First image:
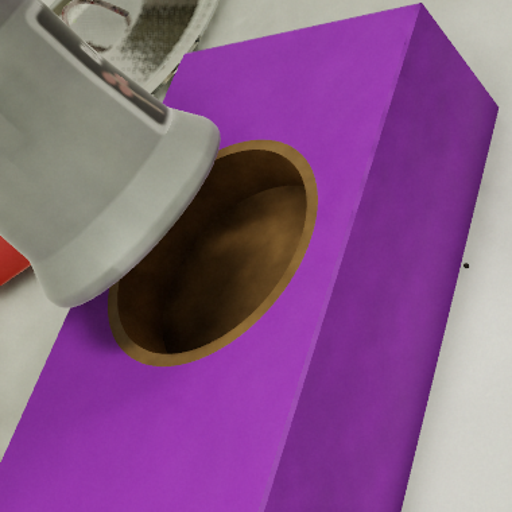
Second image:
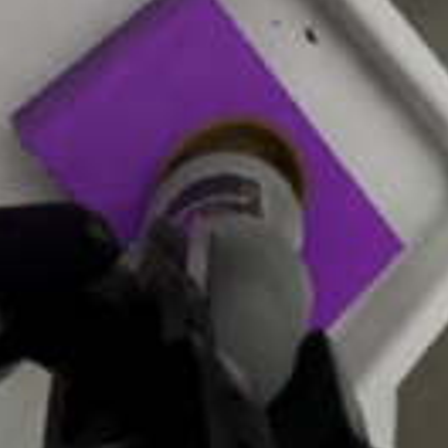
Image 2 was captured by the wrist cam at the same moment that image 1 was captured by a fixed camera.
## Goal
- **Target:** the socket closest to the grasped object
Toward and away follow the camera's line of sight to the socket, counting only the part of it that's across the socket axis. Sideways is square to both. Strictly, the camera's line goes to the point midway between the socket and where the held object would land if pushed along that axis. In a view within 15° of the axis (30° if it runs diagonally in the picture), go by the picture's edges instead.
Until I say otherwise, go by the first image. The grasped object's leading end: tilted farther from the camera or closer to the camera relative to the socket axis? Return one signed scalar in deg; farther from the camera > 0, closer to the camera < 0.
-18

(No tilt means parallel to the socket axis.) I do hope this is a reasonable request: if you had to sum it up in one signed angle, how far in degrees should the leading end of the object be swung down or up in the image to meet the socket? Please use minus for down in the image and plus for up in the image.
+2°

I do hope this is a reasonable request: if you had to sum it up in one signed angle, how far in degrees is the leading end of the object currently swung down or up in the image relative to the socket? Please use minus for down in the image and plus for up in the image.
-2°

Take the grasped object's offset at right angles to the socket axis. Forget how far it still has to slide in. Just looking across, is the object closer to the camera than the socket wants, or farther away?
farther away

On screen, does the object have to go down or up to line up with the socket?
Up
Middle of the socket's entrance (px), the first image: (209, 246)
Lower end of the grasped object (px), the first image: (140, 215)
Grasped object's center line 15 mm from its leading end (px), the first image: (77, 163)
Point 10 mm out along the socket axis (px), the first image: (174, 219)
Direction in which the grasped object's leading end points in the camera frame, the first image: [0.64, 0.64, 0.43]
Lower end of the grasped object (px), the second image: (224, 227)
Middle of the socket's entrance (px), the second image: (232, 197)
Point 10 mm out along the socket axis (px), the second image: (244, 207)
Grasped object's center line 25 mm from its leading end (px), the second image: (225, 263)
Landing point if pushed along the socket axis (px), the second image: (211, 215)
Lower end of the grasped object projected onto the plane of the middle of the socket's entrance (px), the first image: (180, 246)
